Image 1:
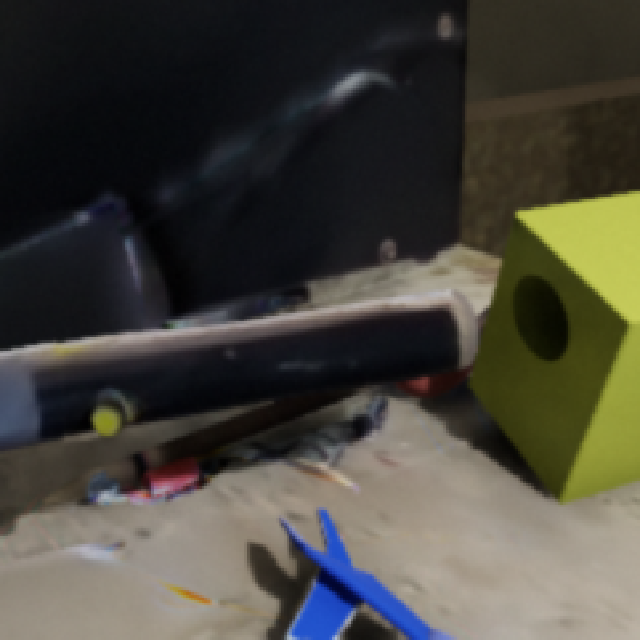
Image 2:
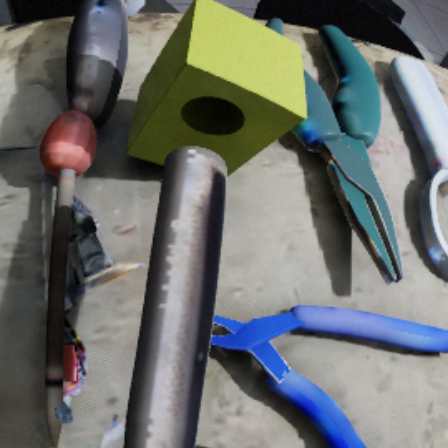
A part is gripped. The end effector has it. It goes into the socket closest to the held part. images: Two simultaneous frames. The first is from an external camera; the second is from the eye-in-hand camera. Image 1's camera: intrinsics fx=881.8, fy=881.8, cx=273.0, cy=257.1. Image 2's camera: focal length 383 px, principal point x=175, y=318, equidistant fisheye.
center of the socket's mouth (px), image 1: x=539, y=318
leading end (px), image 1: x=458, y=328
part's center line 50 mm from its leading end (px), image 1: x=247, y=361
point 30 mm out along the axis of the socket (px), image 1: x=423, y=343
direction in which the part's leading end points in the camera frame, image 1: [0.93, -0.11, 0.34]
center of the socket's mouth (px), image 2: x=212, y=117
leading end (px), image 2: x=195, y=164
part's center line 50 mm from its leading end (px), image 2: x=176, y=332
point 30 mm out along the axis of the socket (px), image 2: x=205, y=198
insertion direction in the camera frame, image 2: [0.11, -0.98, 0.15]
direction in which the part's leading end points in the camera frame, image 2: [0.11, -0.97, 0.21]
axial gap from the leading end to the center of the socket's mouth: 1.89 cm
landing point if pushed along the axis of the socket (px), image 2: x=201, y=115
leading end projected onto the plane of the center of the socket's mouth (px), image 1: x=529, y=313
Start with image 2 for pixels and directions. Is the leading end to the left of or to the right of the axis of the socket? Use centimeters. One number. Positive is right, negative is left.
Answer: -0.37
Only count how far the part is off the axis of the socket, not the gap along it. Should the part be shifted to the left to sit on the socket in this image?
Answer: No
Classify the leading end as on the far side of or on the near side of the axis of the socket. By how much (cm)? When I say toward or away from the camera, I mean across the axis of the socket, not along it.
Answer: near side, 0.02 cm
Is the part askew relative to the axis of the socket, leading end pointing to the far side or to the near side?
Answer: far side
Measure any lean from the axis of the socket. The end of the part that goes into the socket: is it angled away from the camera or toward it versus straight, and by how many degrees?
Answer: Away from the camera, 3.0°
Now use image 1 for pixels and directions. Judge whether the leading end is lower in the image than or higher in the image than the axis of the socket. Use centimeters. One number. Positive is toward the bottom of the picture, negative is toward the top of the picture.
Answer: -0.15
